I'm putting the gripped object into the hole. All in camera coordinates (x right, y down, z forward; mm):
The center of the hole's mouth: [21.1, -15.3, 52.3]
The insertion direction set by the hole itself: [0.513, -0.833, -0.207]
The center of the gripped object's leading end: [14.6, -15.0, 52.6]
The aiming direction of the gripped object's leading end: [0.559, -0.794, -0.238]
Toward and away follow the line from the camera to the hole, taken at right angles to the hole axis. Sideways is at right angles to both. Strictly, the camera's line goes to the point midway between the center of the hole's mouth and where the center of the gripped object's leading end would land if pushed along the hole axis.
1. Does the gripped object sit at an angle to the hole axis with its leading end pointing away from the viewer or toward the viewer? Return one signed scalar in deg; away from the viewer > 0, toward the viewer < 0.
-1

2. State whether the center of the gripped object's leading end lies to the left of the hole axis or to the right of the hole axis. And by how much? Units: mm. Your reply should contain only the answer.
left, 5 mm

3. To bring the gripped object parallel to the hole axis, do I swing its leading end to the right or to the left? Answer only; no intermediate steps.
left
